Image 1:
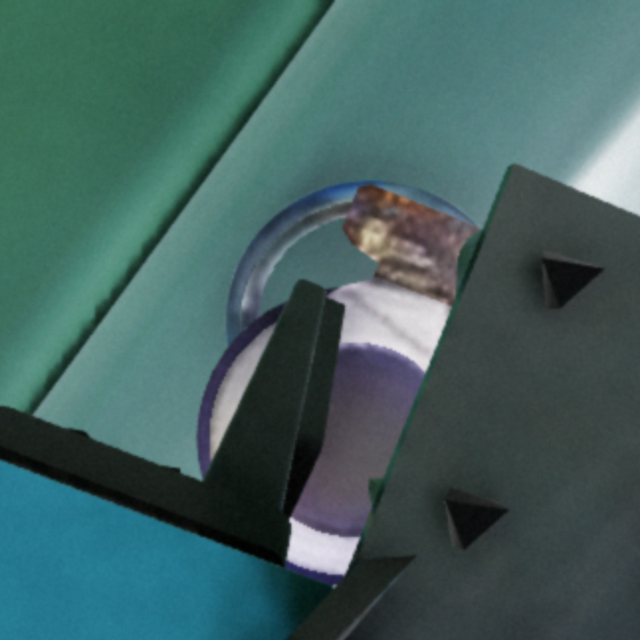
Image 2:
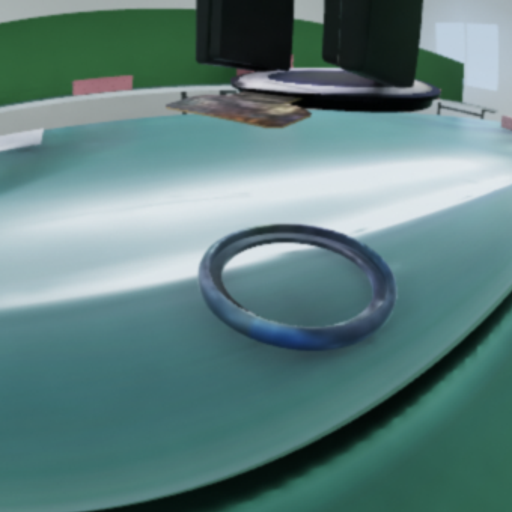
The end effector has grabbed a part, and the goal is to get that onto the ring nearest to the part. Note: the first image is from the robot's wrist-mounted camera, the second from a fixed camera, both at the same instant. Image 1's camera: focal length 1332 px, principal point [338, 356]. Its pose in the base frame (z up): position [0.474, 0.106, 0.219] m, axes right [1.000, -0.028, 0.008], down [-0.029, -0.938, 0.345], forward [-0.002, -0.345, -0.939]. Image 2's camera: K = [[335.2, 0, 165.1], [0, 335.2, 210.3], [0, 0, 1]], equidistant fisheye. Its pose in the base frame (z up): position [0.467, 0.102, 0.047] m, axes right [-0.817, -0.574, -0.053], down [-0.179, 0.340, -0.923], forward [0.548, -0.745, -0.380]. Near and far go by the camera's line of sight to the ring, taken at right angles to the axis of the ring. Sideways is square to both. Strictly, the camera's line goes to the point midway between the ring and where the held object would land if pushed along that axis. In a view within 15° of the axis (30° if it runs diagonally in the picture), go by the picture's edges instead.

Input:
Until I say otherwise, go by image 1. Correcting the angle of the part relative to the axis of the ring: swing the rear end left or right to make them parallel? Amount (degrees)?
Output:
Left, 1 degree
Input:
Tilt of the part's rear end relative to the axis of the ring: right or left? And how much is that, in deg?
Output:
Right, 1 degree
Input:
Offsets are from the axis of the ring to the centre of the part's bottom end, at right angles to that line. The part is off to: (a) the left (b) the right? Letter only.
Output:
a
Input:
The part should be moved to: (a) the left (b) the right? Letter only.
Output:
b
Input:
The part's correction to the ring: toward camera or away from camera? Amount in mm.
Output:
Away from camera, 4.1 mm.
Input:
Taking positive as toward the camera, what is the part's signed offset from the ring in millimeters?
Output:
+4.1 mm
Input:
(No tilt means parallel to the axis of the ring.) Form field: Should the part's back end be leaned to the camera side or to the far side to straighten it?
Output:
The back end should be leaned 7° to the far side.
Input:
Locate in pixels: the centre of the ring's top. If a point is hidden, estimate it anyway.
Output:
[370, 328]
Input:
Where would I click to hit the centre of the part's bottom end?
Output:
[370, 392]
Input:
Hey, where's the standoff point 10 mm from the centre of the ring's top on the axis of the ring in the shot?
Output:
[372, 348]
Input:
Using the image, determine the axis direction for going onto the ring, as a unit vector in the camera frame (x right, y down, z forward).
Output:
[-0.01, -0.35, 0.94]
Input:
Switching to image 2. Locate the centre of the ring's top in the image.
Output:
[300, 264]
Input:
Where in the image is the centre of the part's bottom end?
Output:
[317, 94]
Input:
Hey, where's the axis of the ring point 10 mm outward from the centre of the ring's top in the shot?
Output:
[306, 226]
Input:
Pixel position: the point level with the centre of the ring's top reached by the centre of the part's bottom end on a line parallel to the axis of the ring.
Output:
[301, 273]
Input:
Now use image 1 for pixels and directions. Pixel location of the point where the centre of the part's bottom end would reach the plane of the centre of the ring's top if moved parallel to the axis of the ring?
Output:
[363, 306]
